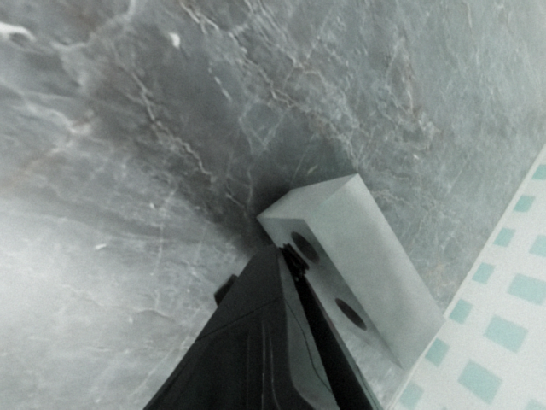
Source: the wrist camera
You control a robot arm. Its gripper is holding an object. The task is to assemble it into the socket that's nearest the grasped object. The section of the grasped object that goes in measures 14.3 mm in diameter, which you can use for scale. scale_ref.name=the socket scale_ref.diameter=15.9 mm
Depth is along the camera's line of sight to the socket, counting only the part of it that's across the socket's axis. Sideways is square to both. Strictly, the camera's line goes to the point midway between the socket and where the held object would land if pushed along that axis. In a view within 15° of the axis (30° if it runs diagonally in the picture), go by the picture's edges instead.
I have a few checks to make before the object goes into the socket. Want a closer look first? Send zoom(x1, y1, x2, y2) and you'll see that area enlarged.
zoom(250, 210, 350, 310)
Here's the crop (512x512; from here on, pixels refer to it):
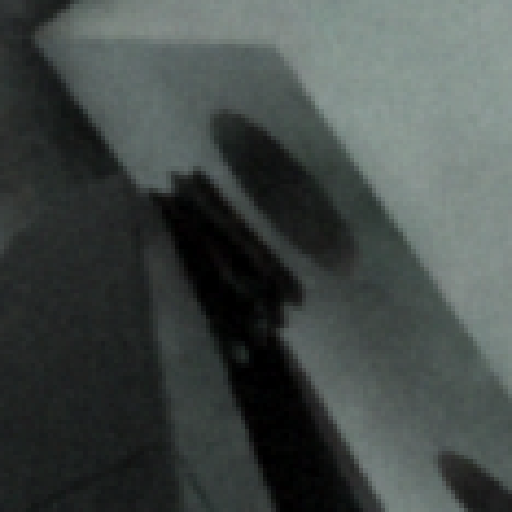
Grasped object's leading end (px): [252, 227]
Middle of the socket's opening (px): [282, 193]
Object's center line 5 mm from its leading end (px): [203, 272]
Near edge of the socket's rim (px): [307, 171]
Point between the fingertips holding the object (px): [128, 276]
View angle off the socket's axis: 73.5°
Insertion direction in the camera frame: [0.76, -0.58, 0.29]
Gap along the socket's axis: 2.8 mm
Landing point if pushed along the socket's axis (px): [280, 203]
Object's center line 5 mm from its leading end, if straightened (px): [203, 271]
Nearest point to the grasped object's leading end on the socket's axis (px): [254, 218]
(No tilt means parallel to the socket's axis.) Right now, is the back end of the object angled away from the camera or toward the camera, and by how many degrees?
Away from the camera, 15.2 degrees
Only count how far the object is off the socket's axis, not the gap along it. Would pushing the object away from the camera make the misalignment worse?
Yes
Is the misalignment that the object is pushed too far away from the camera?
Yes
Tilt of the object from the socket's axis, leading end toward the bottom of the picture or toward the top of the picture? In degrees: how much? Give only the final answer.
Up, 0.5°
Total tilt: 15.2°
